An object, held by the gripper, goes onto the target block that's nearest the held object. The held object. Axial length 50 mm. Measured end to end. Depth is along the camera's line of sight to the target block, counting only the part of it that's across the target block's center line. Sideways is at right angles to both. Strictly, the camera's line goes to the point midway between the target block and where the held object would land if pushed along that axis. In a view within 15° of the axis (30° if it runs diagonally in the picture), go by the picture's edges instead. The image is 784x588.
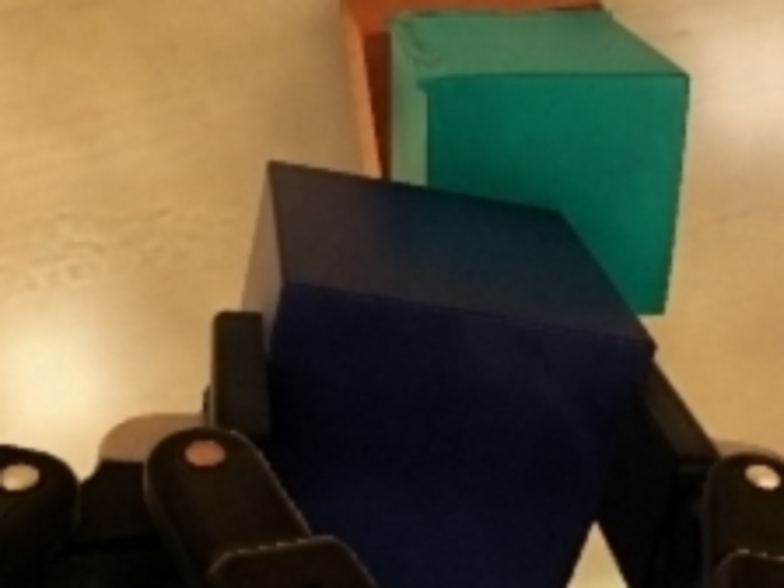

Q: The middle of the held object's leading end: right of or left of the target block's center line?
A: left
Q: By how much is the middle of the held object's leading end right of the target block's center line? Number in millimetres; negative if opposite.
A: -34
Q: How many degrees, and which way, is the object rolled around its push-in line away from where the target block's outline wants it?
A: 12° clockwise.
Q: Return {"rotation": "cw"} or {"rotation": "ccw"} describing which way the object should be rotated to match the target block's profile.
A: {"rotation": "ccw"}
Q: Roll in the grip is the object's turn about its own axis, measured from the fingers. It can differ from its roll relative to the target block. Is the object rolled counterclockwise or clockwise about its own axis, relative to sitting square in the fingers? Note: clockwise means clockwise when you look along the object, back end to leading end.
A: clockwise
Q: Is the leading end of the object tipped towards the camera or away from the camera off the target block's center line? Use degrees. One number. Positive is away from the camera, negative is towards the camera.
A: 1
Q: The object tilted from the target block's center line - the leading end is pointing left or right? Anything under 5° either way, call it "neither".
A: neither
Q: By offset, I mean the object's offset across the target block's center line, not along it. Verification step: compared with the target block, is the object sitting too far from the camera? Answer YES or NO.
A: YES
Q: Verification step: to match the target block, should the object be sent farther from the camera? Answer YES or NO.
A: NO
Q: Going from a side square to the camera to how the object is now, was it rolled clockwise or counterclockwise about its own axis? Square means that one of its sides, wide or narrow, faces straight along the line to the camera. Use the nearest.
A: clockwise
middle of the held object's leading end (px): (386, 320)
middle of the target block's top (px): (552, 202)
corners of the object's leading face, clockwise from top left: (267, 158), (562, 210), (486, 463), (217, 424)
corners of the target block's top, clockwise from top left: (416, 73), (693, 72), (668, 318), (413, 328)
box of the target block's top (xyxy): [413, 72, 693, 328]
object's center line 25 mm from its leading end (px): (405, 392)
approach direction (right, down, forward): [0.02, -0.49, 0.87]
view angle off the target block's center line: 26°
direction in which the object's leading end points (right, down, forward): [0.02, -0.47, 0.88]
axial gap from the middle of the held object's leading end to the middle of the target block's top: 2 mm
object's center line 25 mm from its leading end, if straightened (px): (405, 395)
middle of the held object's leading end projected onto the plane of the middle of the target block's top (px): (385, 315)
